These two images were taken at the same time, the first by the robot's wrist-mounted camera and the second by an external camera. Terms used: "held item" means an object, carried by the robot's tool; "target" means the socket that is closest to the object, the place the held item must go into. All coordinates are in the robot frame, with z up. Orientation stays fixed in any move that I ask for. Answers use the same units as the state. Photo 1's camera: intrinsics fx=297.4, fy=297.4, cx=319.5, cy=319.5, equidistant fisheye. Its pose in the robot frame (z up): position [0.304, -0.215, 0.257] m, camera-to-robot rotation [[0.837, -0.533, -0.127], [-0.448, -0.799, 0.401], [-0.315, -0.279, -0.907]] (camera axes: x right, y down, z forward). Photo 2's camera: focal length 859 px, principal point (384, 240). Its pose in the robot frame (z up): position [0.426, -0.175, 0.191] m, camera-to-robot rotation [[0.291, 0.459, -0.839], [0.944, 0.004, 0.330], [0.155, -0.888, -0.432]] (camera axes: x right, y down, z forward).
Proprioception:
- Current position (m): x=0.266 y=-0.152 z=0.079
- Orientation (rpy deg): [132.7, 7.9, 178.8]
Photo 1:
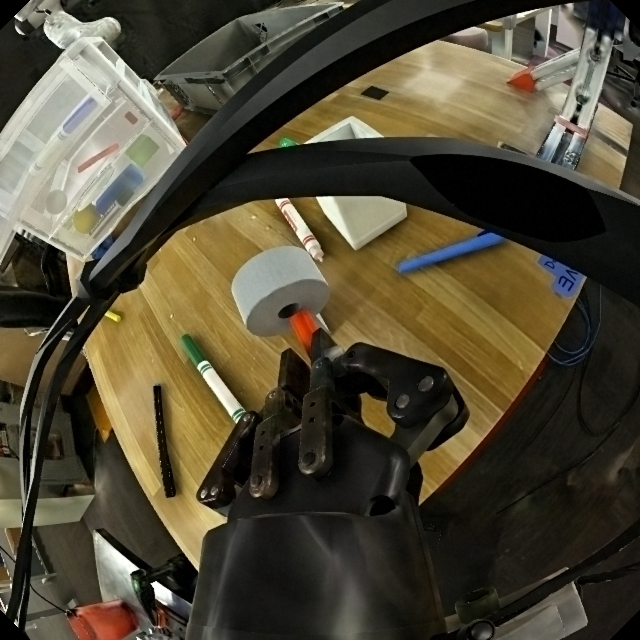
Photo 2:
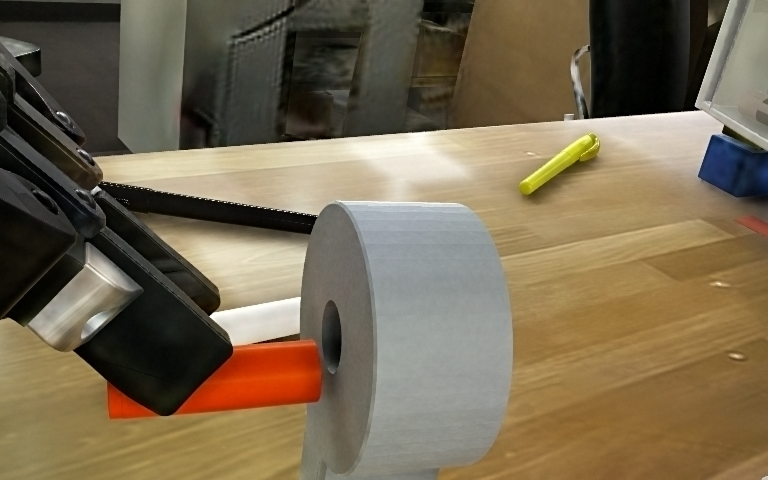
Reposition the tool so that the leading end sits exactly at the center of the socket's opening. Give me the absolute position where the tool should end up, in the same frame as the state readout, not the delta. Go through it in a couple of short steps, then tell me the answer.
Now at x=0.266 y=-0.152 z=0.079
Move by x=-0.003 y=0.004 z=0.007
x: 0.266 - 0.003 = 0.263
y: -0.152 + 0.004 = -0.148
z: 0.079 + 0.007 = 0.086
Answer: x=0.263 y=-0.148 z=0.086
